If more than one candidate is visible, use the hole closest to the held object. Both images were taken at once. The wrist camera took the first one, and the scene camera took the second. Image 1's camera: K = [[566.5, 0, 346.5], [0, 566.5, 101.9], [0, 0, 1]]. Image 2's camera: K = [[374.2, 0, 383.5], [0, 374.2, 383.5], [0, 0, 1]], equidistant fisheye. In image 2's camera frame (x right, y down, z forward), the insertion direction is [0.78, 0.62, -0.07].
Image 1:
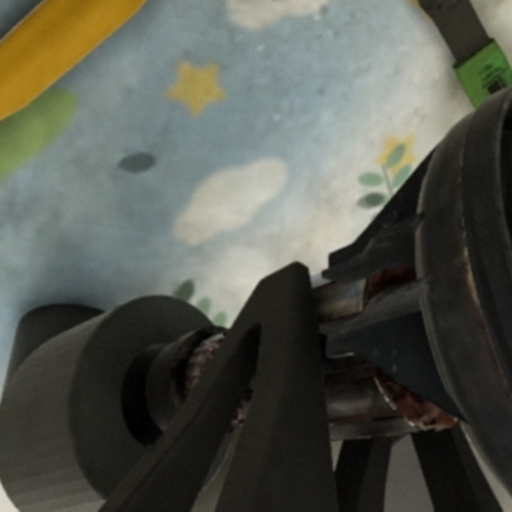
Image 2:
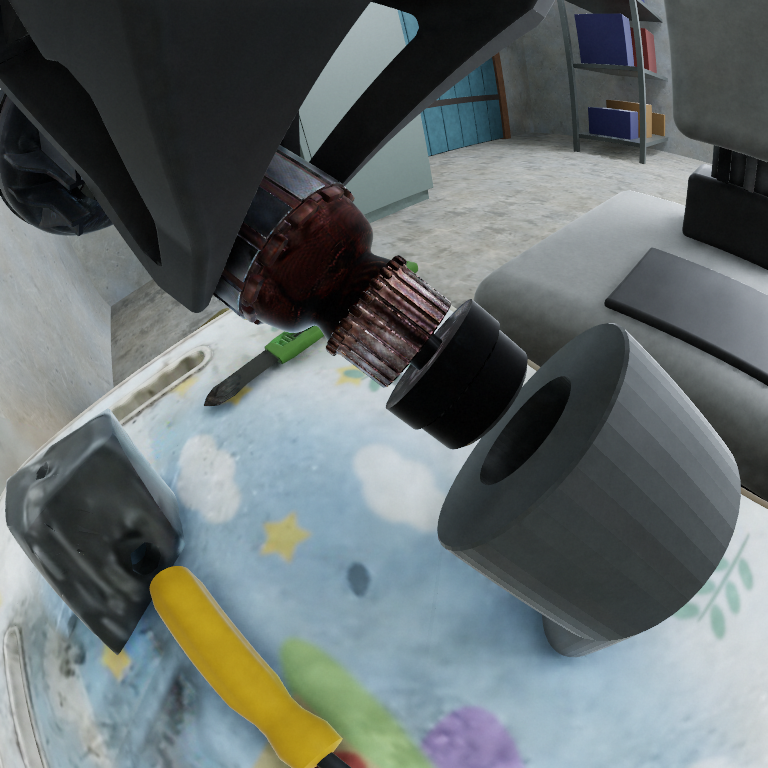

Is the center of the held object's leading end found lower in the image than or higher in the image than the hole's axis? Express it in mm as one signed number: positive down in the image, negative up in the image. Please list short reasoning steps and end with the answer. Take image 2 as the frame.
Leading end at (488, 401), hole at (523, 429)
Gap along the axis ≈ 10.1 mm
Pushed straight in, it lands at (523, 430)
Its miss has a component of 1.2 px down in the image
Scale that way ≈ 4.56 px/mm
Offset = 1.2 / 4.56 = 0.3 mm
Answer: 0.3

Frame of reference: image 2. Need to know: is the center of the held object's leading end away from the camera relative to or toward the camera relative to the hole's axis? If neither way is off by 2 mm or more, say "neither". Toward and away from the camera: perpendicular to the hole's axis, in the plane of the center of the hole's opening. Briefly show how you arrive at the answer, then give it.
Image 2: leading end at (488, 401), hole at (523, 429)
Image 1: leading end at (184, 386), hole at (164, 394)
Let g be the gap along the axis, d the offset away from image 2's camera, and s the offset downward in image 2
s ≈ 0.3 mm
In image 2 it looks 9.7 mm out along the axis: 0.96 g + 0.29 d = 9.7
In image 1 it looks 6.0 mm out along the axis: 0.6 g + 0.77 d - 0.23 s = 6.0
Solving: g = 10.1 mm, d = 0.0 mm
Answer: neither

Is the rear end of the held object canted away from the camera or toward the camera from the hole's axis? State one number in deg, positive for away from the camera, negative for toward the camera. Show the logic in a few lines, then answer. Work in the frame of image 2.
If it were straight, the held object would be seen about 80° from end-on
It's seen about 71° from end-on
Its rear end leans 80 - 71 = 9° toward the camera, so its leading end points away from the camera
Answer: -9

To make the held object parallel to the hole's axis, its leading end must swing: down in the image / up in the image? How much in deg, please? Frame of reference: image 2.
0°
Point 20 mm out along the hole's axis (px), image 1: (206, 380)
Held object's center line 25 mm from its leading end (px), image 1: (231, 375)
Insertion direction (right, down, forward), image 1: [-0.77, 0.44, 0.46]
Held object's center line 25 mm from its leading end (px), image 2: (397, 329)
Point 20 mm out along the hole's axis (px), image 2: (453, 372)
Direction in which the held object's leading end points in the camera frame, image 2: [0.79, 0.60, 0.08]
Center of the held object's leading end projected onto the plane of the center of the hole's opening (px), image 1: (164, 393)
